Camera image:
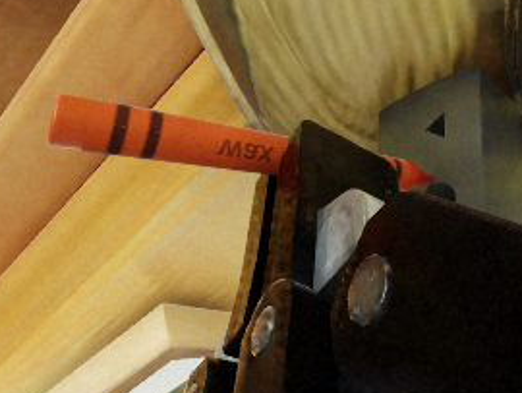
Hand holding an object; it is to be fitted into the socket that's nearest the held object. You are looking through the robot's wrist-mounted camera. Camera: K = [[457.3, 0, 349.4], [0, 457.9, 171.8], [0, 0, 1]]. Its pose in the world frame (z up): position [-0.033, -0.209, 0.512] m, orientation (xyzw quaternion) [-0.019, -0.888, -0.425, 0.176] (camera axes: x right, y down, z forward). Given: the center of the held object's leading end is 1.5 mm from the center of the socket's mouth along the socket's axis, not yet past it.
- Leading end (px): [431, 180]
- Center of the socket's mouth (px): [438, 198]
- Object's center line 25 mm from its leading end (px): [359, 168]
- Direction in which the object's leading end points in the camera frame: [0.74, 0.11, 0.67]
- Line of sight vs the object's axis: 38°
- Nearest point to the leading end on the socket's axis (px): [435, 198]
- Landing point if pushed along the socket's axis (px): [434, 180]
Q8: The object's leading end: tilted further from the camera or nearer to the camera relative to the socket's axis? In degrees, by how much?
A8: 2° further
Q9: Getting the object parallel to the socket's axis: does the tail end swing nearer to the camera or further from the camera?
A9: Further
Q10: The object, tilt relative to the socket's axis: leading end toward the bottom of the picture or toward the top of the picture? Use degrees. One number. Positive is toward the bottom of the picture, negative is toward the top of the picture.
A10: -3
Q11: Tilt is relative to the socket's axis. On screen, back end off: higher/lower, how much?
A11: Lower, 3°
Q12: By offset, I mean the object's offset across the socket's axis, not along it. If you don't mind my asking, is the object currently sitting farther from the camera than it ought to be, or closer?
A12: farther
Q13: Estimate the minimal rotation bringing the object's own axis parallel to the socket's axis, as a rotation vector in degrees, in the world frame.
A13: [2, 3, -1]
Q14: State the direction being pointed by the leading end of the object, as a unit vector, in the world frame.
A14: [-0.87, 0.49, -0.06]
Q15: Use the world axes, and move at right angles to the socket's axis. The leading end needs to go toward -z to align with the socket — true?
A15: No
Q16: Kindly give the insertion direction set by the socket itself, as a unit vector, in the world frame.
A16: [-0.86, 0.51, 0.00]
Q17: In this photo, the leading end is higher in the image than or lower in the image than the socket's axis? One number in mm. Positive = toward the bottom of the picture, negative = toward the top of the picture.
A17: -4.2
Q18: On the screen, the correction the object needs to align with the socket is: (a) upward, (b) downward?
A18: (b) downward
